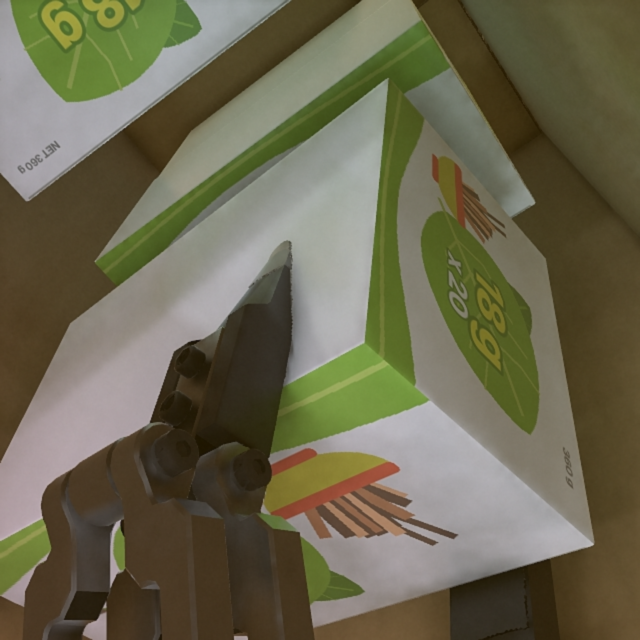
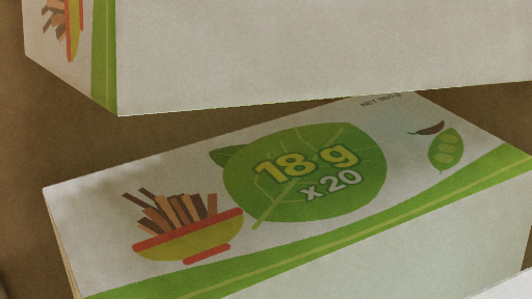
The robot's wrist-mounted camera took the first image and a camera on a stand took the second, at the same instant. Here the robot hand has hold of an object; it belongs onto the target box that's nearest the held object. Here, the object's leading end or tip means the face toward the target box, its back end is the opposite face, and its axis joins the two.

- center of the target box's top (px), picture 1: [307, 234]
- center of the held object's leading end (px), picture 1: [287, 291]
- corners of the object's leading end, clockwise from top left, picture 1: [70, 321], [389, 74], [546, 256], [224, 429]
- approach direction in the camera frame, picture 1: [0.04, -0.48, 0.87]
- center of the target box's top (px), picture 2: [293, 173]
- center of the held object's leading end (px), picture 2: [308, 70]
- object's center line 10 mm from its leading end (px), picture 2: [310, 35]
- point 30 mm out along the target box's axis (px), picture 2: [290, 85]
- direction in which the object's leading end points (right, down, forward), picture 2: [-0.06, 0.95, 0.29]
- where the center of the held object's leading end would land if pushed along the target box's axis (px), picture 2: [308, 163]
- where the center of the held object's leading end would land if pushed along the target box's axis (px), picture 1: [295, 250]
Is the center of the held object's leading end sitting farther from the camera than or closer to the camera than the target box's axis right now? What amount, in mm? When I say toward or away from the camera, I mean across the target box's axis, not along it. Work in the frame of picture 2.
5.7 mm farther
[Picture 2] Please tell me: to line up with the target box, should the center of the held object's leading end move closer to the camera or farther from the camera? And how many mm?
5.7 mm closer
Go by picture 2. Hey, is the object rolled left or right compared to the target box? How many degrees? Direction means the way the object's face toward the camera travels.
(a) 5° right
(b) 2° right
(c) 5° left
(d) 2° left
a
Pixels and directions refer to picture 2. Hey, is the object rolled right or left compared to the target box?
right
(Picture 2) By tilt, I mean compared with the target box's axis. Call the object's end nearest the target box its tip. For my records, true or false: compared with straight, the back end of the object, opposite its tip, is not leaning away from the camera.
False
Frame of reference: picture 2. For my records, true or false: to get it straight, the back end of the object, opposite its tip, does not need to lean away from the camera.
True
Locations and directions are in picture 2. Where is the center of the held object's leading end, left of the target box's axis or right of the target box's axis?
right
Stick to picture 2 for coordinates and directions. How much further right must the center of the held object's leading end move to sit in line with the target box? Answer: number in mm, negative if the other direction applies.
-5.0
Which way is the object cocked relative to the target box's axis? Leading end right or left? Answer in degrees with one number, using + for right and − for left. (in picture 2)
-5
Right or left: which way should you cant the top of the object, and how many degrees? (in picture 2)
Left, 5 degrees
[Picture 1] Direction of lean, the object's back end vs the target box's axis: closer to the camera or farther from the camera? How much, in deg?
15° farther
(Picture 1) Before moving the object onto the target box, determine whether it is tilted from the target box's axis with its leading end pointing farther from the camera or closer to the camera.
closer
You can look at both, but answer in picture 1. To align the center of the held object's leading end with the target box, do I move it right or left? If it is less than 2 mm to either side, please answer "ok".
right
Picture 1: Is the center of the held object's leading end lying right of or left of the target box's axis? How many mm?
3.4 mm left
